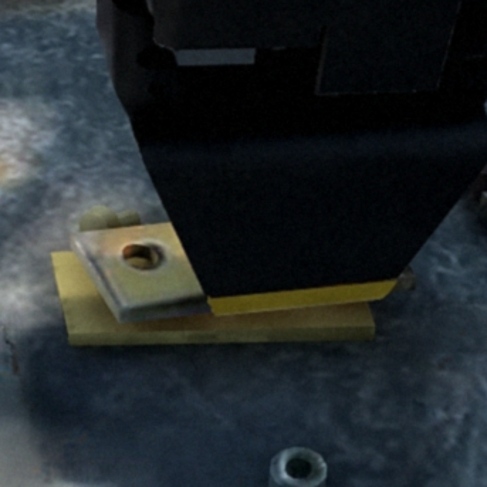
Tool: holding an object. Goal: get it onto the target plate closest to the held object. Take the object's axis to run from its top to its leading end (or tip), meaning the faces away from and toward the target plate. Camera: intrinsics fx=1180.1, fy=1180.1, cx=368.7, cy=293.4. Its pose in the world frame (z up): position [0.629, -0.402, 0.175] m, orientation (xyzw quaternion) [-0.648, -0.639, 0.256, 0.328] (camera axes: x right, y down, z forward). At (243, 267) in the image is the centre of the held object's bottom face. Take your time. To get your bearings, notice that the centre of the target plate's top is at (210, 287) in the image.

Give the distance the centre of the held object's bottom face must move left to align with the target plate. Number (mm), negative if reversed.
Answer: +7.0

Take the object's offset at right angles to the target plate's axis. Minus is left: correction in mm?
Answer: -7.0 mm
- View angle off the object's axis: 50.3 degrees
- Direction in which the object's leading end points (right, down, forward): [-0.11, 0.75, 0.65]

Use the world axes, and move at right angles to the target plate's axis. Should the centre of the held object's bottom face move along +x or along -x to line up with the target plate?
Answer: +x

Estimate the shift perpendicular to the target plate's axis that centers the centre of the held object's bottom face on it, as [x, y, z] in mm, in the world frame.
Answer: [1.6, -7.0, 0.0]

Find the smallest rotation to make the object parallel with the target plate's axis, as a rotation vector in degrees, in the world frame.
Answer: [1, 0, 0]

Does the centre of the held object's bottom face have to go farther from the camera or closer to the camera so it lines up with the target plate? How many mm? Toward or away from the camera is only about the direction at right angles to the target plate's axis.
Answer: 1.4 mm closer

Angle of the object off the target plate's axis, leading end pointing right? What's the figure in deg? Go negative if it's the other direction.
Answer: -1.2

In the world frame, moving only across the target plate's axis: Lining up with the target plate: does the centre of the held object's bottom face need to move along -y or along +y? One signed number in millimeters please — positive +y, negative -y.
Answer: -7.0
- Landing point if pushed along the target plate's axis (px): (242, 283)
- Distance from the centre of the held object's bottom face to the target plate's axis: 7.2 mm
